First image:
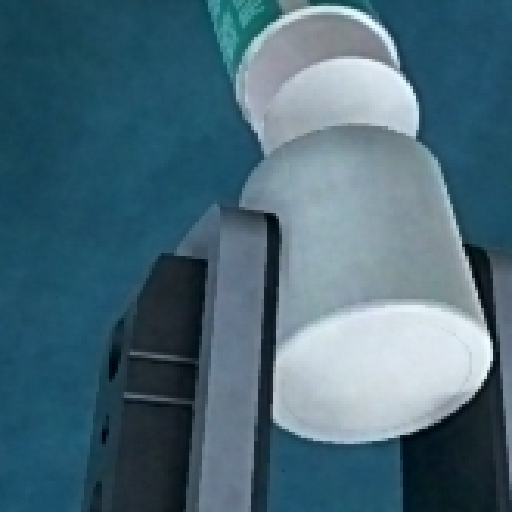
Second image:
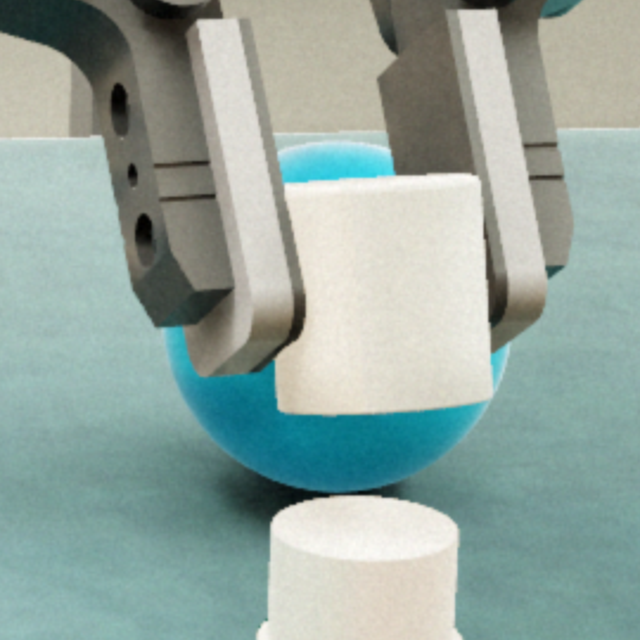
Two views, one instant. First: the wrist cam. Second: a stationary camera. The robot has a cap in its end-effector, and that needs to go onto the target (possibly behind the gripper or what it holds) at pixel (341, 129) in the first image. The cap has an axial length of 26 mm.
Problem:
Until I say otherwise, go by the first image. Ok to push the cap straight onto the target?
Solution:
Not yet. Swing the cap's rear end 9° to the right and 12° nearer to the camera, pivoting on its leading end. Shift the cap 3.4 mm to the right. Then push it straight on.
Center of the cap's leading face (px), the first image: (342, 197)
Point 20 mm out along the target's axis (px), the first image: (379, 212)
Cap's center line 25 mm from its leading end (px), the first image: (376, 372)
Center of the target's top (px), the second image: (365, 526)
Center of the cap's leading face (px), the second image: (385, 403)
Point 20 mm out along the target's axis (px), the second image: (373, 363)
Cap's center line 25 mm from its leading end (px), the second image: (372, 189)
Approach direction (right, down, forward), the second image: [-0.06, 0.94, 0.32]
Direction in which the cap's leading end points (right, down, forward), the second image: [0.06, 0.99, 0.10]
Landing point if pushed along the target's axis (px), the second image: (379, 518)
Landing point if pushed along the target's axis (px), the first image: (318, 138)

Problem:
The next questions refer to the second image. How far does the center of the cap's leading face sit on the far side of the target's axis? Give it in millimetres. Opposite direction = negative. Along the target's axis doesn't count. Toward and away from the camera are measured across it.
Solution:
3.0

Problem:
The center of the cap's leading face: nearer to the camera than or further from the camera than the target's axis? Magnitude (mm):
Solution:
Further, 3.0 mm
